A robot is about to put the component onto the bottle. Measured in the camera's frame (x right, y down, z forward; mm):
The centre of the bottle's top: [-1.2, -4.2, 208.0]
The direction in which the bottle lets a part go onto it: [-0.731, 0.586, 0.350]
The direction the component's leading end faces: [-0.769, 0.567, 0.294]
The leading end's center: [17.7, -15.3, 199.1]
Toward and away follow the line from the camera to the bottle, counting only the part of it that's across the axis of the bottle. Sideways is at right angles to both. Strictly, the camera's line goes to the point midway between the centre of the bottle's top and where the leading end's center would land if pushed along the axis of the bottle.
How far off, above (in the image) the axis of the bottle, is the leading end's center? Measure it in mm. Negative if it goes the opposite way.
-3
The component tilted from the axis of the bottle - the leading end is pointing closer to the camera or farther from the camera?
closer
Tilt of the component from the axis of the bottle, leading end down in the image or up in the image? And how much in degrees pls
up, 2 degrees
